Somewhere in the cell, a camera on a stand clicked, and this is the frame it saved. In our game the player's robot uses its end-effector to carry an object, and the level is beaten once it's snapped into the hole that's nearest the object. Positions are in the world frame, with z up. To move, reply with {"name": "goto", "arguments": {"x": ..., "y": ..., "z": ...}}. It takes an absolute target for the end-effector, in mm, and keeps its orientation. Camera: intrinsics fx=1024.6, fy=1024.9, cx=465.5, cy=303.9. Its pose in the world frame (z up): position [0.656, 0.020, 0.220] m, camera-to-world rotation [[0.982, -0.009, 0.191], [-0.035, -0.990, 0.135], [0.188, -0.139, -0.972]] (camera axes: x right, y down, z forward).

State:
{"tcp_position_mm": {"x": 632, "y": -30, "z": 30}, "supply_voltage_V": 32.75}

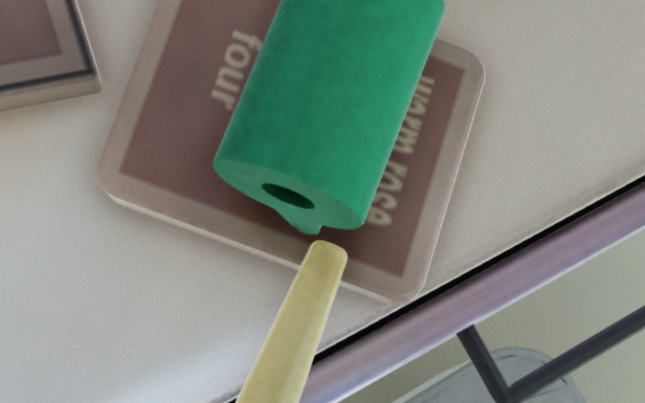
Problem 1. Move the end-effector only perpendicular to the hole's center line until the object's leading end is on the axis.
{"name": "goto", "arguments": {"x": 622, "y": -26, "z": 31}}
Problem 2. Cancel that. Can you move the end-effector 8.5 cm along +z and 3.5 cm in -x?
{"name": "goto", "arguments": {"x": 597, "y": -30, "z": 115}}
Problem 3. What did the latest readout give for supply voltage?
32.75 V
